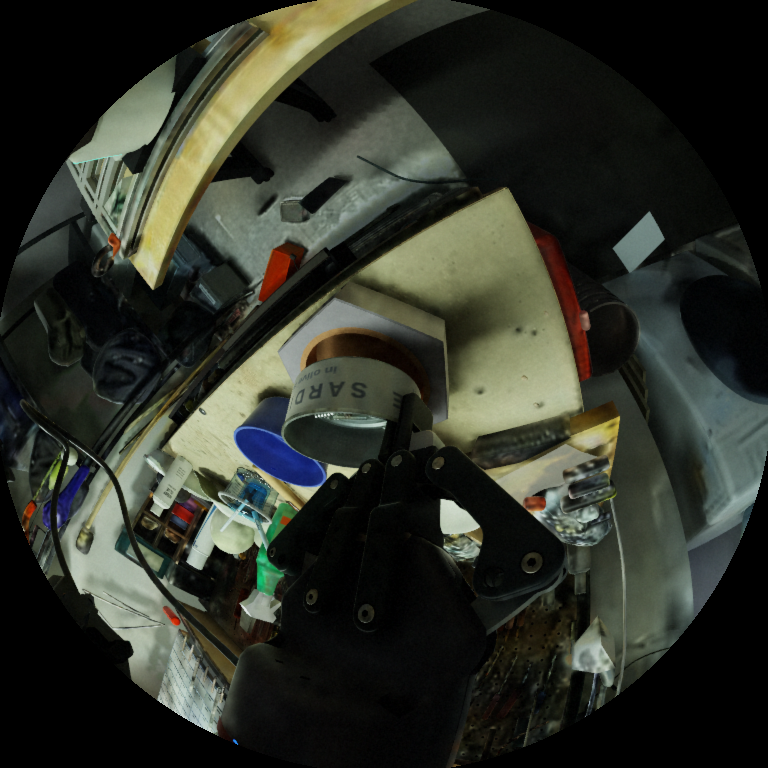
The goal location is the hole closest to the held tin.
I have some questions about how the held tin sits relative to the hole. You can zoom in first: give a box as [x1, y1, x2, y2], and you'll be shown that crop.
[270, 250, 510, 490]
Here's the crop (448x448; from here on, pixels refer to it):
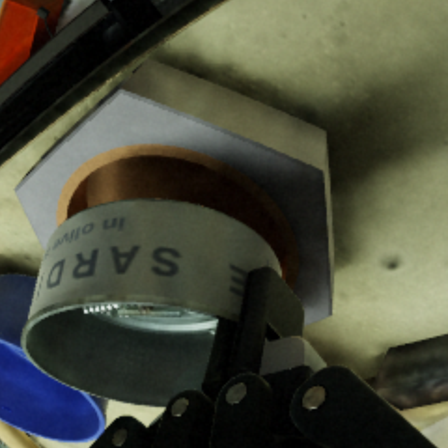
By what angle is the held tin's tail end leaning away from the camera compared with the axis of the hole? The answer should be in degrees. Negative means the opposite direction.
+8
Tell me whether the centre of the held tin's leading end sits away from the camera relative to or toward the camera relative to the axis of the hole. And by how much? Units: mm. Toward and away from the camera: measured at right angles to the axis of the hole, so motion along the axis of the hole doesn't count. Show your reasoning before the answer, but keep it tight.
Leading end at [162, 273], hole at [172, 254]
Gap along the axis ≈ 11.0 mm
Pushed straight in, it lands at [170, 252]
Its miss has a component of 1.3 px toward the camera
Scale that way ≈ 1.92 px/mm
Offset = 1.3 / 1.92 = 0.7 mm
Answer: Toward, 0.7 mm
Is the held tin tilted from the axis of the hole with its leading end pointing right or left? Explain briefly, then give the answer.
Leading end at [162, 273]
30 mm back along its center line: [154, 353]
If it were straight, that would be at [135, 341]
The difference has a component of 21.9 px right
At about 3.21 px/mm, that's 21.9 / 3.21 = 6.8 mm
Its tail end leans asin(6.8 / 30) = 13° that way, so its leading end points left
Answer: Left
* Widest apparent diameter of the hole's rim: 229 px
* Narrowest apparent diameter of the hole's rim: 161 px
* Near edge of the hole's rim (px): [207, 166]
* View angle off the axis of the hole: 46 degrees
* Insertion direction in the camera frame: [0.21, -0.66, 0.72]
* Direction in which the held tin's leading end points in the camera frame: [0.03, -0.81, 0.58]
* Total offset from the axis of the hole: 0.9 mm
